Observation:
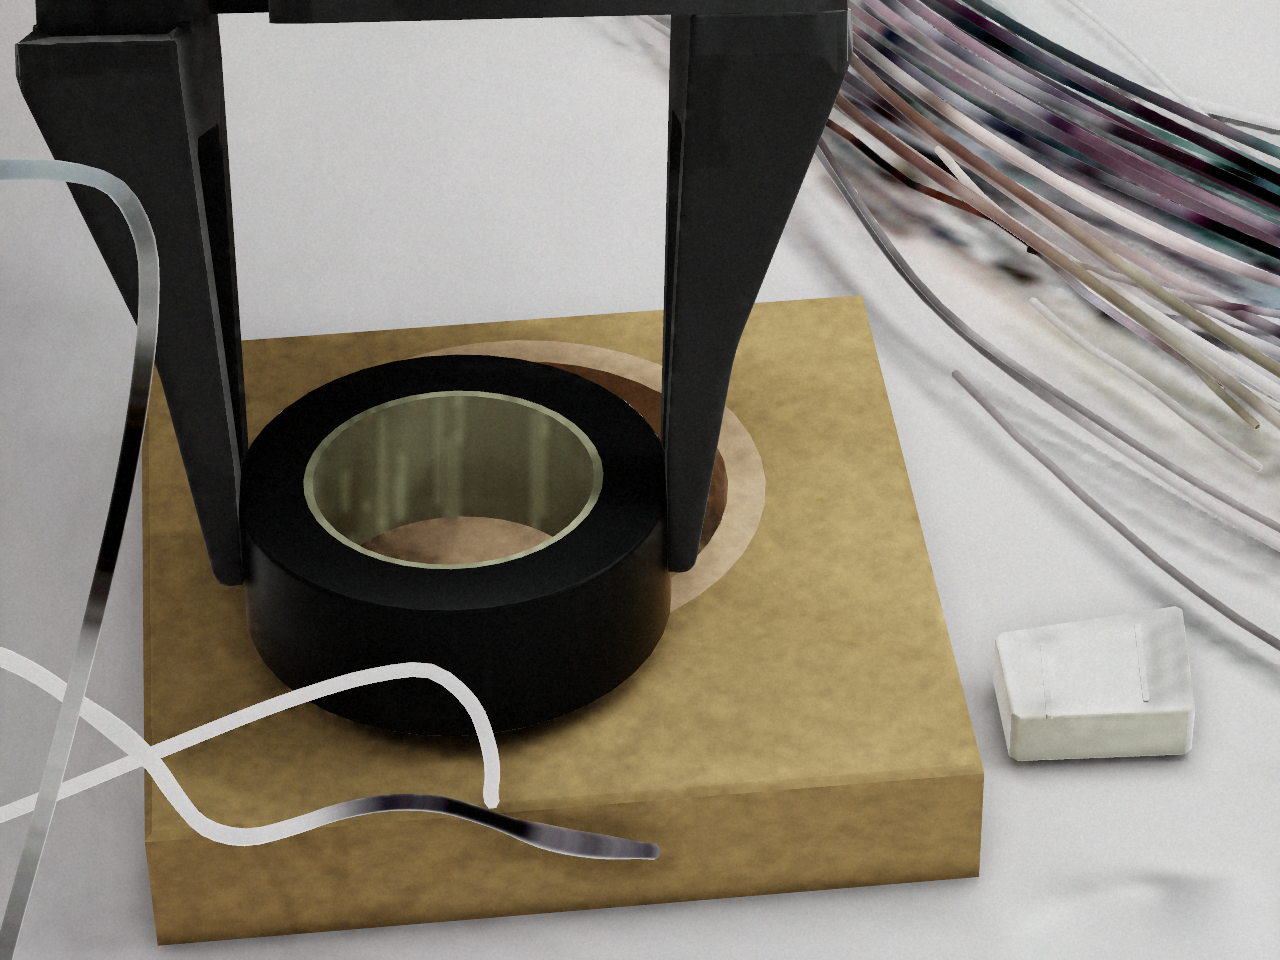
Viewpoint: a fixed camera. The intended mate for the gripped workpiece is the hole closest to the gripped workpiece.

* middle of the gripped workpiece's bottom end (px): (459, 601)
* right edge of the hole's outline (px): (727, 476)
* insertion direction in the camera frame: [0.02, 0.79, 0.62]
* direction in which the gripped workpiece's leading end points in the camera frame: [0.01, 0.80, 0.60]
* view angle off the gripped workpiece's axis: 52 degrees
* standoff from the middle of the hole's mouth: 3.2 mm
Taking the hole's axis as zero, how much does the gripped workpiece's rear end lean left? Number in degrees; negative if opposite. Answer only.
0
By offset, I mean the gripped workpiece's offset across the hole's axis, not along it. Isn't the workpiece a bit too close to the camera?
Yes
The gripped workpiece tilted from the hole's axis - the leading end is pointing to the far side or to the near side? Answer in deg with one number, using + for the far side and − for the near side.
-1
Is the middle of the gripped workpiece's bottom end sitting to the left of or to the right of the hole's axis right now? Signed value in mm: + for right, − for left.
-8.5
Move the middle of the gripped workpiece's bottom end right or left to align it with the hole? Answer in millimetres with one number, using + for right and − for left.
8.5
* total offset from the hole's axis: 29.6 mm
